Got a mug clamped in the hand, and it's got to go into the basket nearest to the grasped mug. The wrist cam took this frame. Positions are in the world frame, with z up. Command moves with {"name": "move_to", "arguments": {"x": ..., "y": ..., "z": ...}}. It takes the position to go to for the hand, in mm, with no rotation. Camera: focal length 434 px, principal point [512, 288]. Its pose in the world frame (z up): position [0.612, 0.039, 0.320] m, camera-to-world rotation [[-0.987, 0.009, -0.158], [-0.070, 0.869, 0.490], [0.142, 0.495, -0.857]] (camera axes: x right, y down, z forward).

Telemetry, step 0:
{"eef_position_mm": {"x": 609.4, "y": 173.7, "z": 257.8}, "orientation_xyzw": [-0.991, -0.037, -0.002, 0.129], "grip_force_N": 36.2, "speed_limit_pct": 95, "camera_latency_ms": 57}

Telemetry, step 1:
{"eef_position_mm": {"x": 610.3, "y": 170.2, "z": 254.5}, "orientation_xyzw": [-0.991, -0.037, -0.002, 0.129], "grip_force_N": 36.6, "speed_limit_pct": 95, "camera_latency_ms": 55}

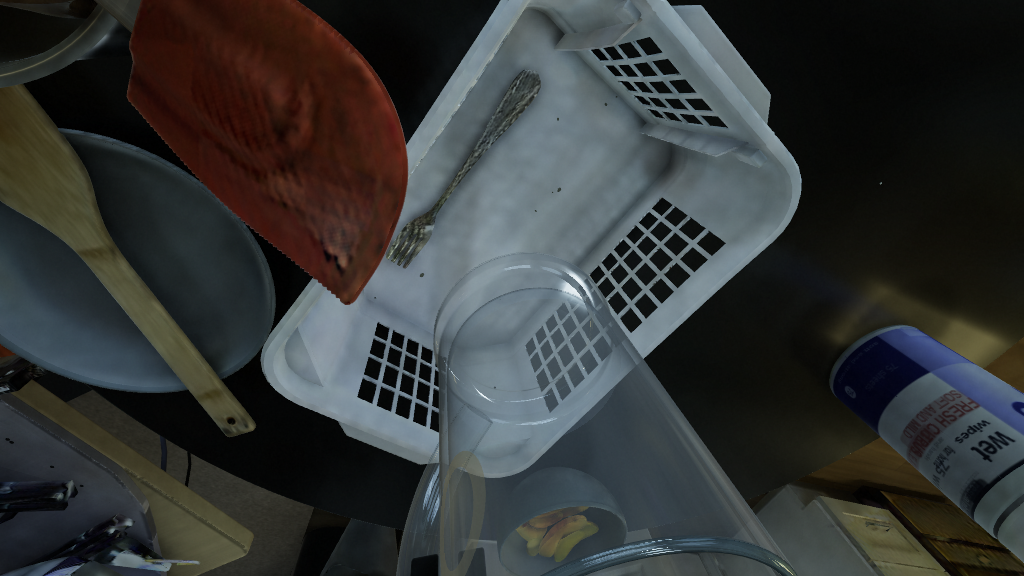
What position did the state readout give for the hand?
{"x": 610.3, "y": 170.2, "z": 254.5}

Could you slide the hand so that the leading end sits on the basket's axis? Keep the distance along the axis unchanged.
{"name": "move_to", "arguments": {"x": 603.7, "y": 154.5, "z": 254.5}}

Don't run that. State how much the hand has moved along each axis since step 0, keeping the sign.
{"x": 0.9, "y": -3.5, "z": -3.3}

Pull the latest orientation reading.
[-0.991, -0.037, -0.002, 0.129]
